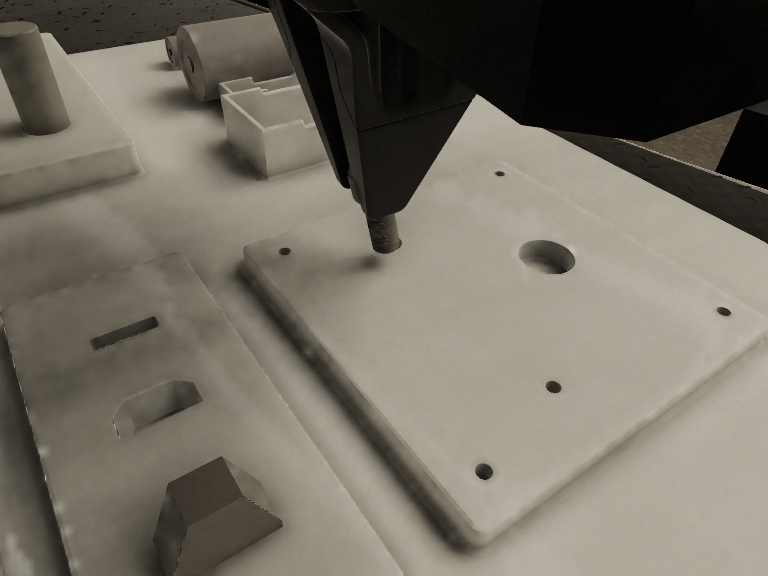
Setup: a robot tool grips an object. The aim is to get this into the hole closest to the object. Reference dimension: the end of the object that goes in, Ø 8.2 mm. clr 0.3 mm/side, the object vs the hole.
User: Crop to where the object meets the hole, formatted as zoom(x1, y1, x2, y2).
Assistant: zoom(340, 190, 450, 300)
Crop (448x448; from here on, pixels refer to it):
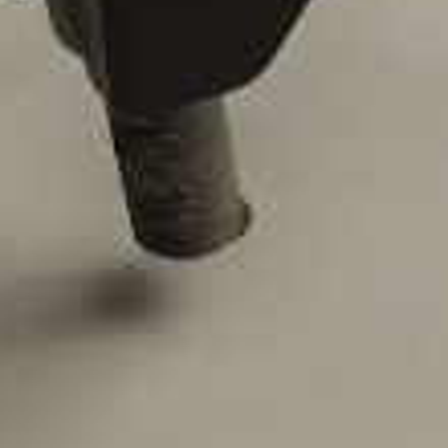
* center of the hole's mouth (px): [193, 213]
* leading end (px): [188, 224]
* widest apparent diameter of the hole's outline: 115 px
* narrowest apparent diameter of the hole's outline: 67 px
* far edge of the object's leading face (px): [188, 185]
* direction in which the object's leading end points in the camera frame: [0.14, 0.65, 0.74]
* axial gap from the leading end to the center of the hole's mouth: 5 mm
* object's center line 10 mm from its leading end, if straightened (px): [192, 109]
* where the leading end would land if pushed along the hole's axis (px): [185, 283]
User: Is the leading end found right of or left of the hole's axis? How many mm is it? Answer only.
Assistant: 0 mm
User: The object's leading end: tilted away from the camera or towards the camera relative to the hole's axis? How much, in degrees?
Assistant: 8° away
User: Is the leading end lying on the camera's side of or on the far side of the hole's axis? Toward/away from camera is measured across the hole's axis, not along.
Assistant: camera's side
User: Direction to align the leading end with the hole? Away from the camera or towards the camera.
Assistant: away
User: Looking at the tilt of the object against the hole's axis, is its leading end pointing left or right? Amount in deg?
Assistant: 10° right
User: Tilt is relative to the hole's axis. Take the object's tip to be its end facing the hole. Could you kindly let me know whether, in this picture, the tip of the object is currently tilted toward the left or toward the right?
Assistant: The tip is tilted toward the right.
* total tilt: 13°
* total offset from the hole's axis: 9 mm
